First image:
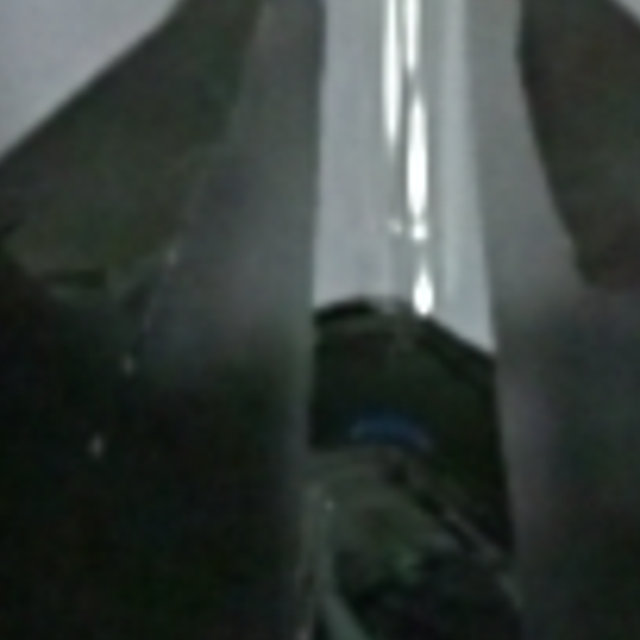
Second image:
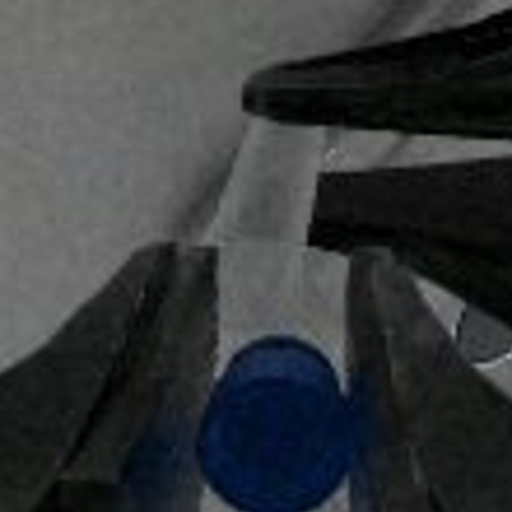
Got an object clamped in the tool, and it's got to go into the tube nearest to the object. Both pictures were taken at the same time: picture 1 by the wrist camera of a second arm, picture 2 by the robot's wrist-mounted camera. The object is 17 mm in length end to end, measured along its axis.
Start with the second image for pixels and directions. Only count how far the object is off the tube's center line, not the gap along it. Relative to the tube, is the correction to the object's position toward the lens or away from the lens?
Away from the lens

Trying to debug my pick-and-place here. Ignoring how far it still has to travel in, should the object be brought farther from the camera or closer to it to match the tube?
Farther

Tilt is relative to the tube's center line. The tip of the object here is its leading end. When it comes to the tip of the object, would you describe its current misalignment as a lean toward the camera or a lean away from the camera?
Away

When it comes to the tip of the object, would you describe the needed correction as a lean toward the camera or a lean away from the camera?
Toward

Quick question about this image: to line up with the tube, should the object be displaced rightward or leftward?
It should be displaced leftward.

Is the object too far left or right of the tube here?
right
